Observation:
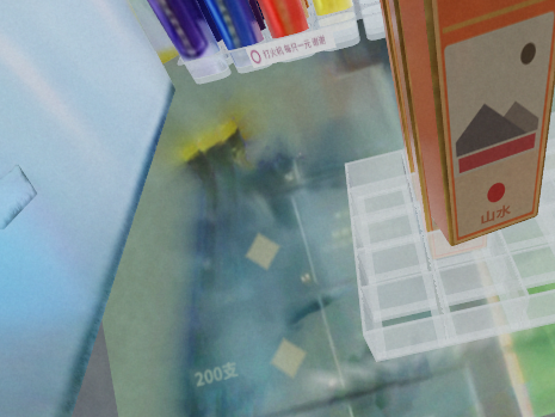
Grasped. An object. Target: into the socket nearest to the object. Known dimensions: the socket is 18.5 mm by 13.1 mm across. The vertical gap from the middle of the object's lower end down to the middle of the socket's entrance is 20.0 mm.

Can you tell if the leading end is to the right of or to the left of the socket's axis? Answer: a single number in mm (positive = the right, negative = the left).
0.4
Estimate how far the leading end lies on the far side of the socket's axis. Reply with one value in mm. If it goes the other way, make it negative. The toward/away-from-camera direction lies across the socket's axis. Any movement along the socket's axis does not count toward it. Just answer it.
-0.4
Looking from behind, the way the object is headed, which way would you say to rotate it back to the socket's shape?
Clockwise.
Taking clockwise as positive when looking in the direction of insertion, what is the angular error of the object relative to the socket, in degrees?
-9°
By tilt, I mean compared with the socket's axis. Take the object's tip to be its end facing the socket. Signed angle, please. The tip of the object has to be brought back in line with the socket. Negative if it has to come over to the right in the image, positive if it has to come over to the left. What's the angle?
2°
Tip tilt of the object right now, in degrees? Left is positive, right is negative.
-2°
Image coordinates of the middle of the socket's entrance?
(478, 283)
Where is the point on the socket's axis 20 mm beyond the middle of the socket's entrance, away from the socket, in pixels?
(480, 215)
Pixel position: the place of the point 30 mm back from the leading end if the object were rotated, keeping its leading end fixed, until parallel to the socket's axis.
(488, 16)
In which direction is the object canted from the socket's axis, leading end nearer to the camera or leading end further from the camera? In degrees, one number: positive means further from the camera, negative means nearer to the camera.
-5
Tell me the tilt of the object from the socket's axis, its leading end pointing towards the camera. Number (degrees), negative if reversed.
5
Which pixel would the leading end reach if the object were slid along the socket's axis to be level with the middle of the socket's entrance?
(480, 284)
